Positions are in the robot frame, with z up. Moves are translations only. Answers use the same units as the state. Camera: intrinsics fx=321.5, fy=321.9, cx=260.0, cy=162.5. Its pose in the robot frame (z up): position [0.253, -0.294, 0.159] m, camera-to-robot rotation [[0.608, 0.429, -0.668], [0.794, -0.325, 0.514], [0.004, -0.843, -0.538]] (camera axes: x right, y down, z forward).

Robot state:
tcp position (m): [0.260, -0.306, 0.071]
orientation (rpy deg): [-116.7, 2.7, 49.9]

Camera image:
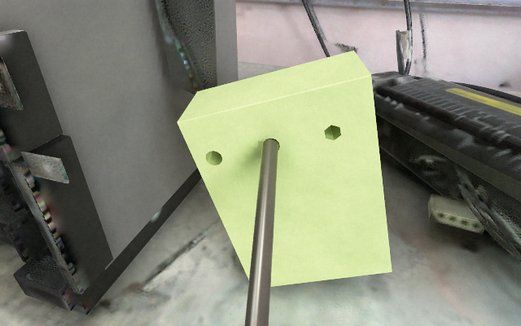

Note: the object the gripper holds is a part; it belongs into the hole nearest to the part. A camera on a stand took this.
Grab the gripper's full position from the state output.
[0.260, -0.306, 0.071]
